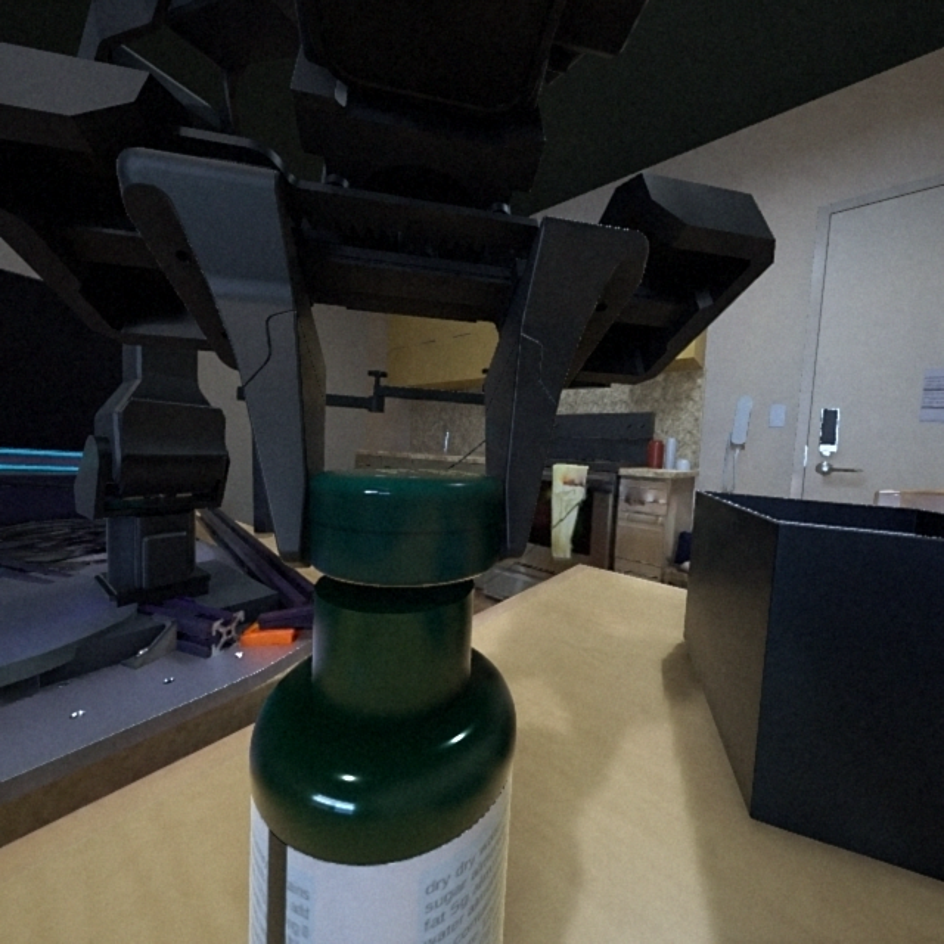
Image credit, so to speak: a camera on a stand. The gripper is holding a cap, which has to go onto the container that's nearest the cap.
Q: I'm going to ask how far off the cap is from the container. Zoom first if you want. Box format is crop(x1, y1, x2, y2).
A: crop(250, 380, 540, 670)
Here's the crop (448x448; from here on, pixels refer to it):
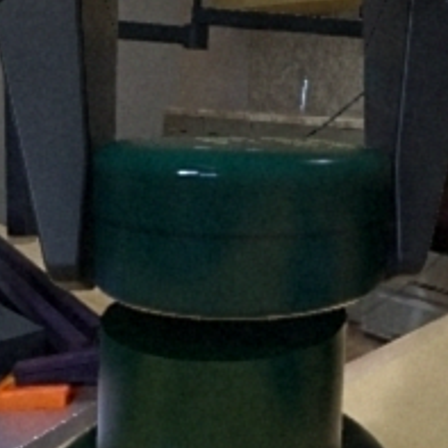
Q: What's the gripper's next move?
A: Move the cap 1.9 mm left and 6.1 mm towards the camera. Then push it straight on.
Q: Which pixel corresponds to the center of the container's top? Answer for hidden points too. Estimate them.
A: (228, 309)
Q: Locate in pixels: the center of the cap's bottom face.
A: (244, 271)
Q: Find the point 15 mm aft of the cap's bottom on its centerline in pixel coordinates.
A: (248, 165)
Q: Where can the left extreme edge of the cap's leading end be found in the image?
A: (96, 272)
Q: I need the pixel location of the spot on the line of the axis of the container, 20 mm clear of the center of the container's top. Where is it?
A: (234, 156)
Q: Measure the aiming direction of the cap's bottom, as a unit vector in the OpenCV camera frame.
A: [-0.04, 1.00, 0.05]
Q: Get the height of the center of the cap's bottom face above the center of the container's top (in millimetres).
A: 3.3 mm
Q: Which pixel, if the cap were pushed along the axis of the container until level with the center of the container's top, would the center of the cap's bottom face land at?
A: (243, 294)
